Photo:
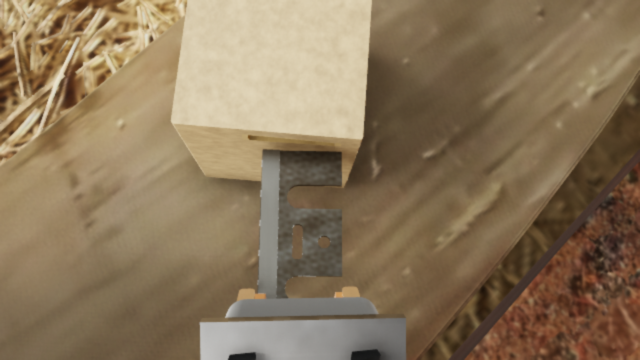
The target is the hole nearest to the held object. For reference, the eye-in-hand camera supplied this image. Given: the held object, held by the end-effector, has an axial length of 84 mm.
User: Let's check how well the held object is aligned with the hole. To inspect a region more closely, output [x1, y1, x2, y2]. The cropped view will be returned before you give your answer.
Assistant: [160, 50, 430, 320]
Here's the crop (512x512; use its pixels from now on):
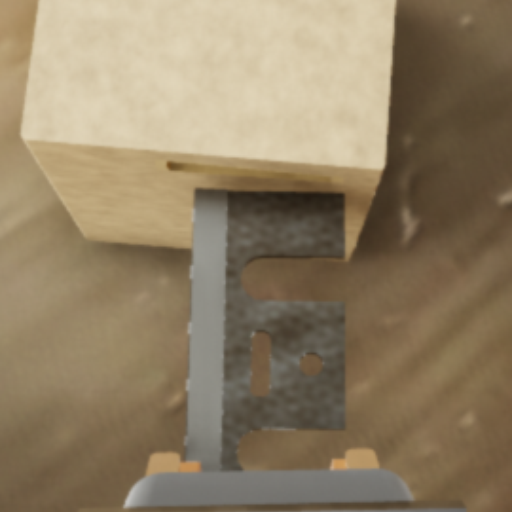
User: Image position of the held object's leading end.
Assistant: (269, 192)
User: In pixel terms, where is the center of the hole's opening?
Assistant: (249, 172)
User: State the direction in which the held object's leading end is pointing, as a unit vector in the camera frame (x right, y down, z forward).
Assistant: [0.01, -0.96, 0.27]
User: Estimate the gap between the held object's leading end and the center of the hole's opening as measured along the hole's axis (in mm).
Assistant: 2.4 mm
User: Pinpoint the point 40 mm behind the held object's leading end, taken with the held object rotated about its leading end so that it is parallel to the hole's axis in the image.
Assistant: (247, 439)
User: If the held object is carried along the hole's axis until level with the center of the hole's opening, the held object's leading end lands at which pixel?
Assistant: (270, 178)
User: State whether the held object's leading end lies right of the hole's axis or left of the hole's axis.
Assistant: right
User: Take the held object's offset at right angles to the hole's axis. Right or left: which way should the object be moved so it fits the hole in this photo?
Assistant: left
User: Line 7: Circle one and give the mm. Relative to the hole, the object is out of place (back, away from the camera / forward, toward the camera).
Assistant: Back, away from the camera, 2.0 mm
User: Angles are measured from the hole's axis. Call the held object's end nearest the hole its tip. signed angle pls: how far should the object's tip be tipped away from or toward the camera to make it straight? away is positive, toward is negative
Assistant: -3°
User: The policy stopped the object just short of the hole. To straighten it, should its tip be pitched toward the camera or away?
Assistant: Its tip should be pitched toward the camera.
